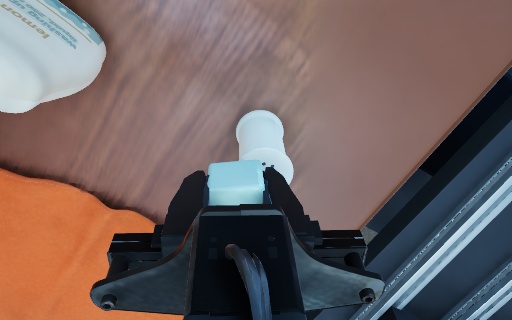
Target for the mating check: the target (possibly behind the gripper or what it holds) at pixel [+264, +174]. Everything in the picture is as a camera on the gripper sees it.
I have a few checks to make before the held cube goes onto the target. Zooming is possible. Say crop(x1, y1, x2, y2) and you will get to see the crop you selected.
crop(170, 80, 370, 280)
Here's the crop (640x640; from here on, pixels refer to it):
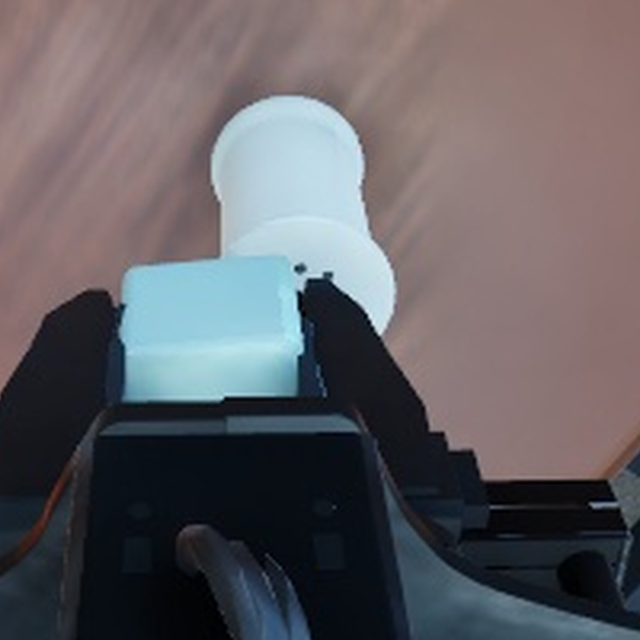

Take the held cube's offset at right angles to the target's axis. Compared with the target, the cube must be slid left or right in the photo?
Right

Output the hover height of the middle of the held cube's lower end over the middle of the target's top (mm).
7 mm

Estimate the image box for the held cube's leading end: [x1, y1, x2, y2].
[122, 248, 299, 399]

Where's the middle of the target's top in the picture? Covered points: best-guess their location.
(302, 301)

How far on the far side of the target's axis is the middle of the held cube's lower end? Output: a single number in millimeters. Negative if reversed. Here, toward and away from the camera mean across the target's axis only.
-1

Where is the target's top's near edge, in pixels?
(299, 218)

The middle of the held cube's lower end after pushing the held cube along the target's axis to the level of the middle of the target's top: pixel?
(213, 302)

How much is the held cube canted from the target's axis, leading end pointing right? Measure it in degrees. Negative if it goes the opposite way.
-1

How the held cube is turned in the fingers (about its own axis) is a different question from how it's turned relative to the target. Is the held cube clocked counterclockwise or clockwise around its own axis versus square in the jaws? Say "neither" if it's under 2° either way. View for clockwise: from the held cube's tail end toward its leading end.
Counterclockwise

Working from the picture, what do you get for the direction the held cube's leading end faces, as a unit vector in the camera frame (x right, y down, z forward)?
[-0.06, -0.49, 0.87]
